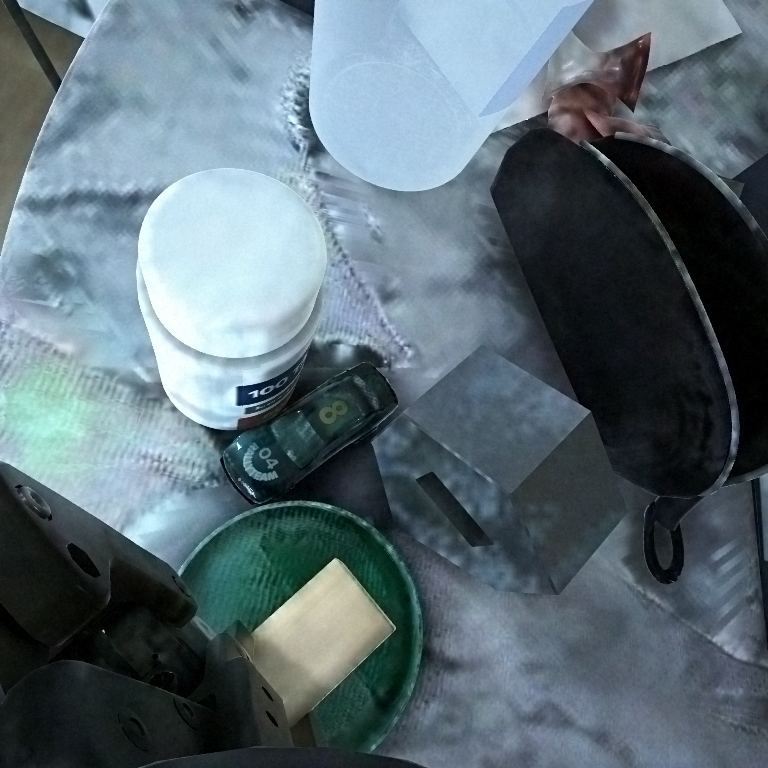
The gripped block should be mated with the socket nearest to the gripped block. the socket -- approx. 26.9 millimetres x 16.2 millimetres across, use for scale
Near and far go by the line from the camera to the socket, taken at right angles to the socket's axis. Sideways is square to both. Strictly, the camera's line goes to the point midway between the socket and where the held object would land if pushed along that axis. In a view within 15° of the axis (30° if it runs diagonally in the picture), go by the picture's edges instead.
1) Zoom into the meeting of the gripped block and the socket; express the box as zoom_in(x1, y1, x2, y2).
zoom_in(220, 390, 540, 710)
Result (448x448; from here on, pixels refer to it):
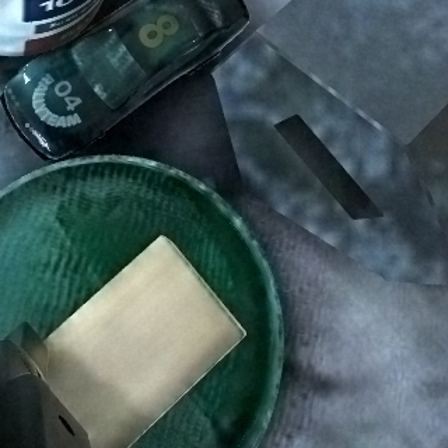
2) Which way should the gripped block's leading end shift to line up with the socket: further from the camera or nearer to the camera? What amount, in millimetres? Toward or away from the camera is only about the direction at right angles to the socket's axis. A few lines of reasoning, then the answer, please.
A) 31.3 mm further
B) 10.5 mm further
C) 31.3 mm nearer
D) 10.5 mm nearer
Leading end at (205, 284), socket at (326, 168)
Gap along the axis ≈ 32.9 mm
Pushed straight in, it lands at (313, 178)
Its miss has a component of 16.0 px further from the camera
Scale that way ≈ 1.52 px/mm
Offset = 16.0 / 1.52 = 10.5 mm
Answer: D
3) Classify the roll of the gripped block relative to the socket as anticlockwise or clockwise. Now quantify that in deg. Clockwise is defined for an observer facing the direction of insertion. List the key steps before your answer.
Across its leading end, its midline runs from (166, 236) to (246, 334)
Matched to the socket, that would run from (166, 236) to (245, 332)
So it's rolled about 15° anticlockwise
Answer: 15° anticlockwise
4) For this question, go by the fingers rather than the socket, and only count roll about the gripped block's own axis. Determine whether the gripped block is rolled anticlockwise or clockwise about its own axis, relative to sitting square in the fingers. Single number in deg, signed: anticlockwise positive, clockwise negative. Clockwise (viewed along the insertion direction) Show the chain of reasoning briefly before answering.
Across its leading end, its midline runs from (166, 236) to (246, 334)
Square in the fingers, that would run from (166, 237) to (245, 331)
So it's rolled about 19° anticlockwise
Answer: 19
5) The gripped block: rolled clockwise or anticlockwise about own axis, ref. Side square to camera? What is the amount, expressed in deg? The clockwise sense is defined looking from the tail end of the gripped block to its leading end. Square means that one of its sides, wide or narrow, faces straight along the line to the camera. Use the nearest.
5° anticlockwise
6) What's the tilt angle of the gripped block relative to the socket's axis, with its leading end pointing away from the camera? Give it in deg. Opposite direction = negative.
-11
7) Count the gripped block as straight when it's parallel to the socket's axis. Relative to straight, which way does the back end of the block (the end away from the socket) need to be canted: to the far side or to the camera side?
Camera side
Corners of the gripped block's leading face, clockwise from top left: (162, 233), (171, 239), (247, 333), (244, 334)
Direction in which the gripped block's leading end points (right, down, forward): [0.75, -0.63, 0.20]
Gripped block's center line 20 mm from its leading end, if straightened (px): (131, 357)
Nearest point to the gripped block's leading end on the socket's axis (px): (213, 280)
